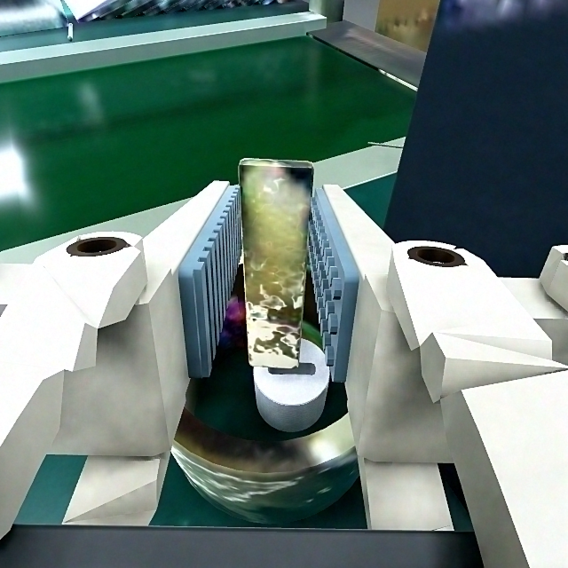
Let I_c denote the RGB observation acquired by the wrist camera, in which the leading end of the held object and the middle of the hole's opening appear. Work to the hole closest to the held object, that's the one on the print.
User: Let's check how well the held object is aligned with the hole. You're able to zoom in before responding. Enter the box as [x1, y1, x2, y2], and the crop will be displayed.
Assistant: [180, 220, 400, 440]
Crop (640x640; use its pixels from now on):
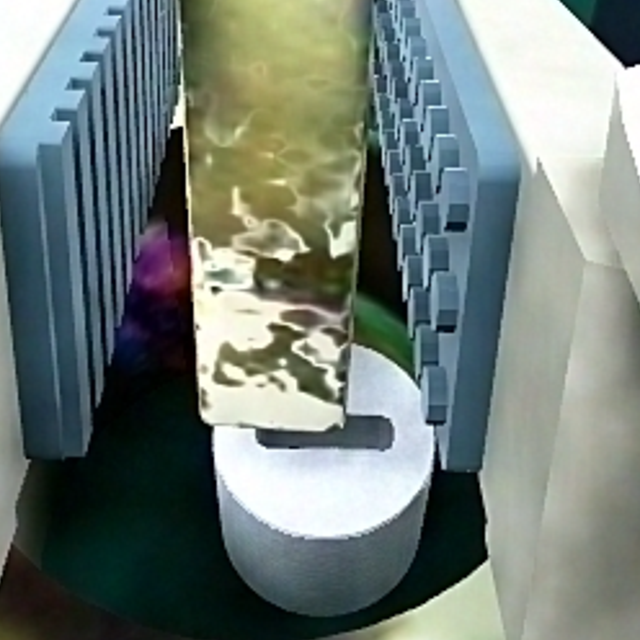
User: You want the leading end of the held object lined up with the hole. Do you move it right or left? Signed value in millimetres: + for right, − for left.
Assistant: 7.2
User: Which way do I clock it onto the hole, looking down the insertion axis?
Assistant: Counterclockwise
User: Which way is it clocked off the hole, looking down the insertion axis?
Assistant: Clockwise
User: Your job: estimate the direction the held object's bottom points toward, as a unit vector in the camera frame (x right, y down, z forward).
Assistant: [-0.02, 0.77, 0.64]
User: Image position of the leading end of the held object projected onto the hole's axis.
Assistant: (326, 384)
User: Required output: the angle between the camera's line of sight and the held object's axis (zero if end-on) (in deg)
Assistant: 38°
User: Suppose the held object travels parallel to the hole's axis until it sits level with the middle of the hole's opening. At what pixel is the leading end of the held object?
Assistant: (274, 465)
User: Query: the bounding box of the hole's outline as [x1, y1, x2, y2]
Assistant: [254, 411, 394, 451]
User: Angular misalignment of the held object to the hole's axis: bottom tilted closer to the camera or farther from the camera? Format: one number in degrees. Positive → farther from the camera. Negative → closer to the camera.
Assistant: -8
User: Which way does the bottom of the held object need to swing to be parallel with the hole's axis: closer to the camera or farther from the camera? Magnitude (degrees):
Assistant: farther, 8°
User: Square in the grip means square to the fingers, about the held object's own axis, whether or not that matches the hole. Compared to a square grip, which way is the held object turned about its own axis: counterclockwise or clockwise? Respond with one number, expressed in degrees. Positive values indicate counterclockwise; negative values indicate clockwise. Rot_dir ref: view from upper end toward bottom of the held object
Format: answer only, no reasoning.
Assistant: -3
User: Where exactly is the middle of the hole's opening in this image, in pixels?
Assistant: (324, 431)
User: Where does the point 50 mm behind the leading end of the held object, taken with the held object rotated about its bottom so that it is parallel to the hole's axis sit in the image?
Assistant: (265, 161)
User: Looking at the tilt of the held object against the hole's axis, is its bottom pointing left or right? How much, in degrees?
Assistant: left, 1°
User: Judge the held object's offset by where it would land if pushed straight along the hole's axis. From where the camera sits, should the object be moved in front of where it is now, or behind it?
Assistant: behind
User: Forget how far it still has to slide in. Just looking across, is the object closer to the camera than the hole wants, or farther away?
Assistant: closer
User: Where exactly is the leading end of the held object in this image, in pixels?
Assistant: (272, 419)
